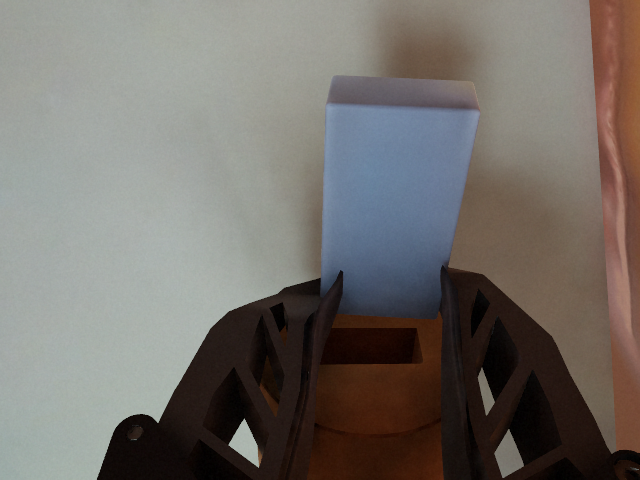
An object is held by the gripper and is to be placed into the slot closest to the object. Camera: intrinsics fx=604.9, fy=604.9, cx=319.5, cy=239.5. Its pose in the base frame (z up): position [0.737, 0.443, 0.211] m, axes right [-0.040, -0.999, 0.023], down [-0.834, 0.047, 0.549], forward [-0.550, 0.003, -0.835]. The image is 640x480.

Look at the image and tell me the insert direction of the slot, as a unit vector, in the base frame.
[-1.00, 0.06, 0.00]
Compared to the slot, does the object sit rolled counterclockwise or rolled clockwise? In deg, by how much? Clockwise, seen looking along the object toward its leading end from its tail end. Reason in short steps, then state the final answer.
Across its leading end, its midline runs from (321, 298) to (436, 306)
Matched to the slot, that would run from (321, 302) to (435, 301)
So it's rolled about 6° clockwise
Final answer: Clockwise, 6°
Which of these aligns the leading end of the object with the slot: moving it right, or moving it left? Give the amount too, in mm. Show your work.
Leading end at (378, 302), slot at (364, 345)
Gap along the axis ≈ 12.5 mm
Pushed straight in, it lands at (375, 339)
Its miss has a component of 10.4 px right
Scale that way ≈ 3.85 px/mm
Offset = 10.4 / 3.85 = 2.7 mm
Final answer: Left, 2.7 mm
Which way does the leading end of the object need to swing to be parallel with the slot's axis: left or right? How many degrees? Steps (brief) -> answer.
Leading end at (378, 302)
50 mm back along its center line: (398, 124)
If it were straight, that would be at (397, 113)
The difference has a component of 2.0 px right
At about 4.97 px/mm, that's 2.0 / 4.97 = 0.4 mm
Its tail end leans asin(0.4 / 50) = 0° that way
Final answer: 0°
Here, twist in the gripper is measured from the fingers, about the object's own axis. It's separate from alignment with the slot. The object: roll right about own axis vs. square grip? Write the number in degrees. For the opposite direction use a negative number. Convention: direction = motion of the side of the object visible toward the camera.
0
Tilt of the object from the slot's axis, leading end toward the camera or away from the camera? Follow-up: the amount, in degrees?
Away, 6°
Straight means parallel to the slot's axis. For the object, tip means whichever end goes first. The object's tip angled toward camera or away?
away
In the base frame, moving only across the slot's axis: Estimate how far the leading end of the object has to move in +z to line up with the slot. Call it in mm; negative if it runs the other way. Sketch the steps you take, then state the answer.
Move right ≈ -2.7 mm, along [-0.06, -0.99, 0.15]
Move away from the camera ≈ -2.9 mm, along [-0.01, -0.15, -0.99]
z: -2.7 × 0.15 + -2.9 × -0.99 = 2.5 mm
Final answer: +2.5
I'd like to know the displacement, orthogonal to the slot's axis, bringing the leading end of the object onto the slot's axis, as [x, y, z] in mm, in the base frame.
[0.2, 3.1, 2.4]
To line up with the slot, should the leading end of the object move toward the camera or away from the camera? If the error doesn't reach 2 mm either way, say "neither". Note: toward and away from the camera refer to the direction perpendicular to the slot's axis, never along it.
Toward
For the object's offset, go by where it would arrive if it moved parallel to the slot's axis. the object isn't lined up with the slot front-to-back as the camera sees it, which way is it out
back, away from the camera
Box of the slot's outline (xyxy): [306, 328, 425, 364]
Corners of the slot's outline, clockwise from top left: (306, 328), (416, 328), (425, 364), (307, 364)
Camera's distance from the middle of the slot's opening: 16.0 cm
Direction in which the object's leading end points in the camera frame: [-0.02, 0.77, 0.64]
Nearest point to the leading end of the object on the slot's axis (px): (367, 308)
